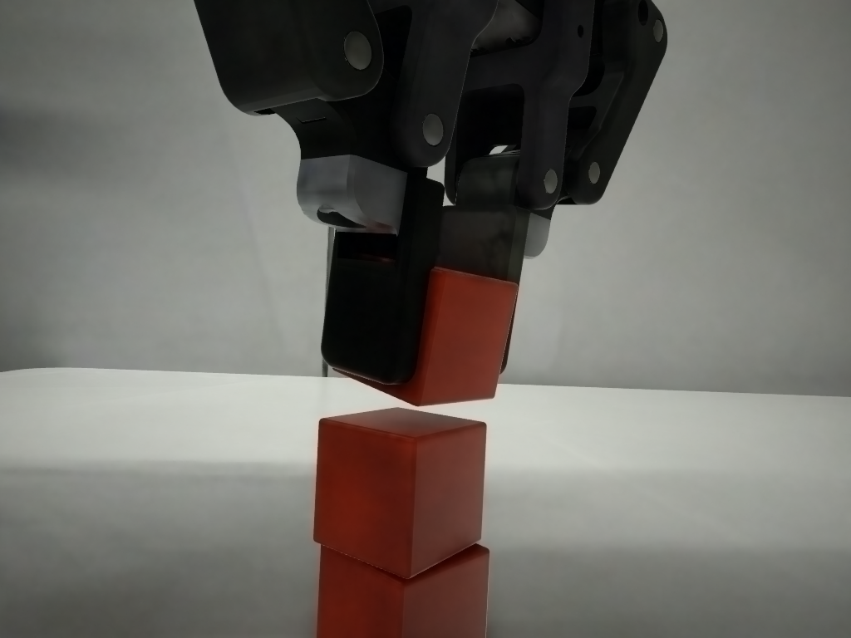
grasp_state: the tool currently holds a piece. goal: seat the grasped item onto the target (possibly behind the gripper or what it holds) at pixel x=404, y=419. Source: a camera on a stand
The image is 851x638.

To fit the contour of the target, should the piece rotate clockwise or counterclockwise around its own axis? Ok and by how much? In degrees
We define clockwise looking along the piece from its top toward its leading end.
4° counterclockwise

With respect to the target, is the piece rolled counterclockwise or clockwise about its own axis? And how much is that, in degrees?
4° clockwise

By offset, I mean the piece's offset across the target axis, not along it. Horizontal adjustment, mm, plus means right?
-1.6 mm

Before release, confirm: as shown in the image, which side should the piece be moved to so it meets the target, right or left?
Left

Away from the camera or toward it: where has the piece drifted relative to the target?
Away from it

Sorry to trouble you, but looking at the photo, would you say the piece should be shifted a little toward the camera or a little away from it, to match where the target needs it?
toward

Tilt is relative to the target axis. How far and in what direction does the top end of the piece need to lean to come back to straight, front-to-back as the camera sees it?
6° away from the camera

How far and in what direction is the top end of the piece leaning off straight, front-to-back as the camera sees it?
6° toward the camera

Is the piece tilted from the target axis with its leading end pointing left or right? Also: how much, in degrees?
8° left

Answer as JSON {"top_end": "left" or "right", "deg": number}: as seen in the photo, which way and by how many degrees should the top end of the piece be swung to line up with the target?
{"top_end": "left", "deg": 8}

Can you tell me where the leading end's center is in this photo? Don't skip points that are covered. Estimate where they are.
(413, 385)

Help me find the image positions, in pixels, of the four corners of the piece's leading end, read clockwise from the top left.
(329, 370), (411, 368), (495, 399), (416, 408)

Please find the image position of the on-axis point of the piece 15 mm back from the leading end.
(427, 316)

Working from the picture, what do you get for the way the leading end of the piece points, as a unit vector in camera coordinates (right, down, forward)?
[-0.19, 0.98, 0.11]

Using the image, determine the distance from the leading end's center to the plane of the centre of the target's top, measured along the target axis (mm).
7.1

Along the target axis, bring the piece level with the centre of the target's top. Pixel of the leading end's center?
(412, 418)

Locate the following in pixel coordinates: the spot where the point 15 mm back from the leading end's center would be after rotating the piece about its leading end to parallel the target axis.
(417, 315)
